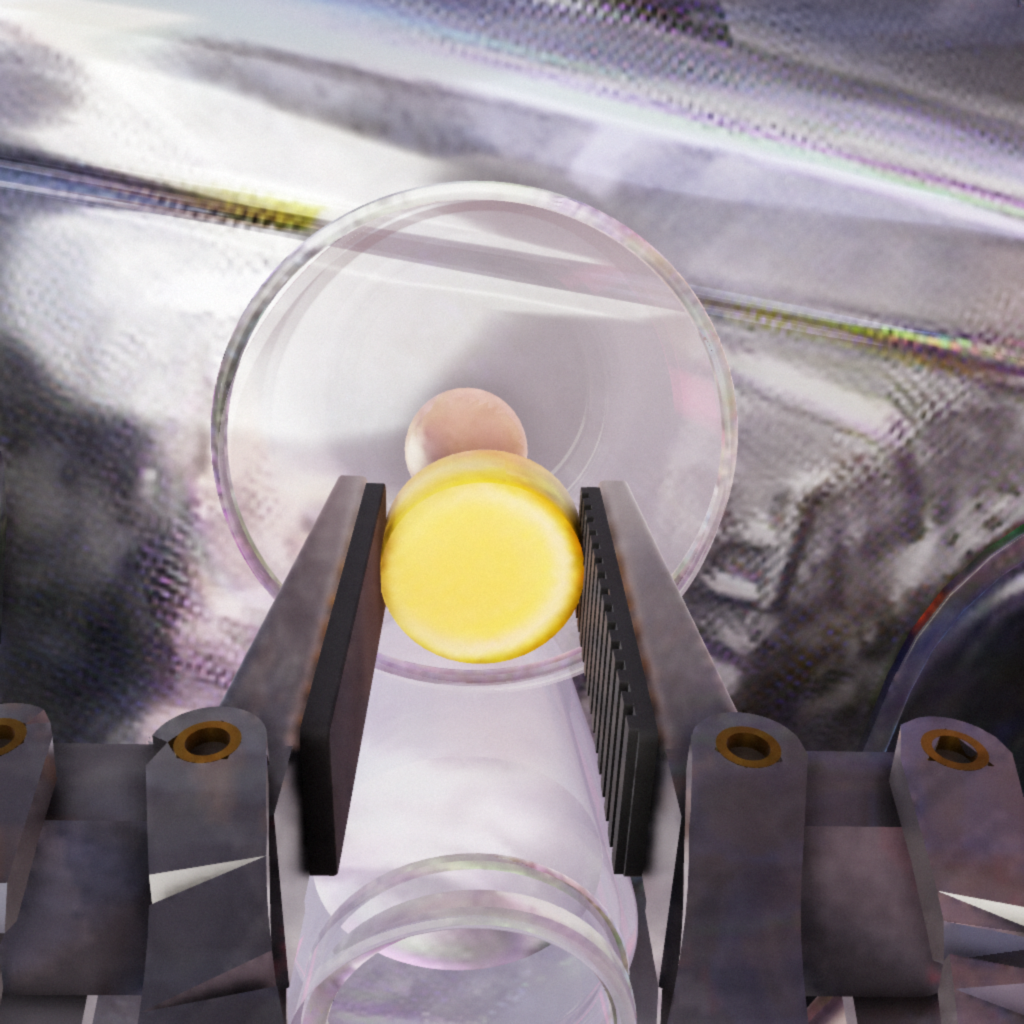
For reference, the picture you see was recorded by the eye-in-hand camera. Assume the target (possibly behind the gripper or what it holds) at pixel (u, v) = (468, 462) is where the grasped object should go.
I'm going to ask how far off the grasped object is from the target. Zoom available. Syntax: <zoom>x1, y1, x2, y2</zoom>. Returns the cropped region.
<zoom>300, 390, 610, 700</zoom>
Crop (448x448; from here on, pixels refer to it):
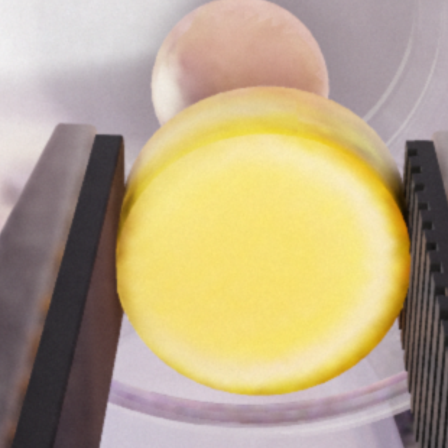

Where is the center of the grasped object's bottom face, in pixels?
(264, 213)

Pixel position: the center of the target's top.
(243, 104)

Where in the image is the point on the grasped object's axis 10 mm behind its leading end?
(261, 251)

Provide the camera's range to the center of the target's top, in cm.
19.5 cm

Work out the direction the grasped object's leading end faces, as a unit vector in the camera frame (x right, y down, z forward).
[0.00, -0.38, 0.93]

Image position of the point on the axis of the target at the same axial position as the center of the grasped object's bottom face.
(249, 194)

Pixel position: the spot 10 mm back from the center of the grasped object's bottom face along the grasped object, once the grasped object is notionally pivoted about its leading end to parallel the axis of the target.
(267, 249)

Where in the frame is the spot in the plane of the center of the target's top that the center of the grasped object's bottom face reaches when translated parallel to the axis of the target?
(255, 121)

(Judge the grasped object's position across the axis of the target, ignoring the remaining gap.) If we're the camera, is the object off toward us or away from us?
away from us

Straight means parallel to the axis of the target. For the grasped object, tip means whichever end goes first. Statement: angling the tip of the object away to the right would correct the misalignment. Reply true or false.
false

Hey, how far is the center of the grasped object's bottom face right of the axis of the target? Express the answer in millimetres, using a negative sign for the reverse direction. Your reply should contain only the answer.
+1.4

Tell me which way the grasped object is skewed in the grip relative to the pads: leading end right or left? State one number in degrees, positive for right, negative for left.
+1
